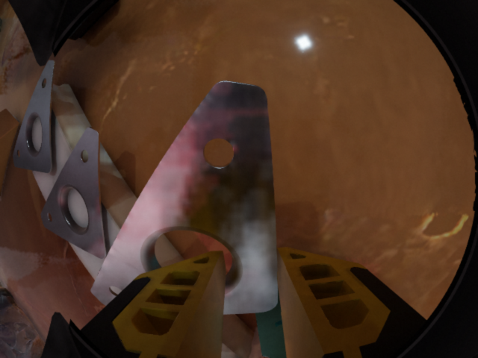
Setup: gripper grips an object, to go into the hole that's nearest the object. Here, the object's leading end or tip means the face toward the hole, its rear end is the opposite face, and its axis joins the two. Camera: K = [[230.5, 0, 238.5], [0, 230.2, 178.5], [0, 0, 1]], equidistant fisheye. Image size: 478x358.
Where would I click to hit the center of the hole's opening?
(294, 315)
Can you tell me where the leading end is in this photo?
(272, 307)
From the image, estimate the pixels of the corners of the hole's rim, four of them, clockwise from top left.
(274, 323), (314, 302), (316, 306), (275, 327)
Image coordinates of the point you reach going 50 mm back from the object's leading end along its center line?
(185, 264)
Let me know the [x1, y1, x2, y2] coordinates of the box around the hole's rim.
[274, 302, 316, 327]
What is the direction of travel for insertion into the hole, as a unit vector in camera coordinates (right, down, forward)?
[0.69, 0.59, 0.42]
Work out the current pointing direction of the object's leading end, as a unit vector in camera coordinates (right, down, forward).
[0.79, 0.57, 0.24]
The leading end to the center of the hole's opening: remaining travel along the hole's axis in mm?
25 mm
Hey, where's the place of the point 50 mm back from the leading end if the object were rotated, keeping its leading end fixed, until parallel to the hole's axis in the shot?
(191, 271)
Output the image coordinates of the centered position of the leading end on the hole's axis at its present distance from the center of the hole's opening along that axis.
(268, 306)
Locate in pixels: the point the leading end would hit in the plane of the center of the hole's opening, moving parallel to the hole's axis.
(298, 316)
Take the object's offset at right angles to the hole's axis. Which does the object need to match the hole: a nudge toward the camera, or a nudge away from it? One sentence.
It needs a nudge away from the camera.
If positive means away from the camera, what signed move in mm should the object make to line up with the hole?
+3 mm
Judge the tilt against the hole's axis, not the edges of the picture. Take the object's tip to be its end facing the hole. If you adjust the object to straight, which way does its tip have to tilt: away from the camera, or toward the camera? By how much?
Away from the camera, 12 degrees
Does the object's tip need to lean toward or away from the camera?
It needs to lean away from the camera.
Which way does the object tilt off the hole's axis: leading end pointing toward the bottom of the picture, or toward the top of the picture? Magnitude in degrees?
down, 1°
